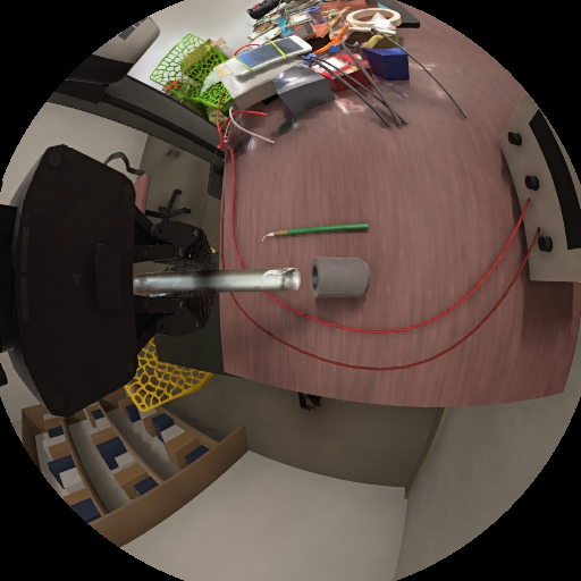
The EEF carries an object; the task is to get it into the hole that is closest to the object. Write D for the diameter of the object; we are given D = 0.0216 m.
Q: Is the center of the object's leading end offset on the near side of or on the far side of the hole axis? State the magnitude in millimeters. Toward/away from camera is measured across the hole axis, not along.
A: Hard to tell from this view: probably between 16.0 mm to the near side and 4.0 mm to the far side. I'd look again from closer, or from another side.
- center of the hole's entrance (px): (314, 277)
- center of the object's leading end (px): (299, 279)
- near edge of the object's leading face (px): (300, 279)
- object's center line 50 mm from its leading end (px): (246, 280)
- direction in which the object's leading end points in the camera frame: [0.99, -0.02, 0.14]
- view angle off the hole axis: 76.3°
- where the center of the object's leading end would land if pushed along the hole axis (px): (317, 279)
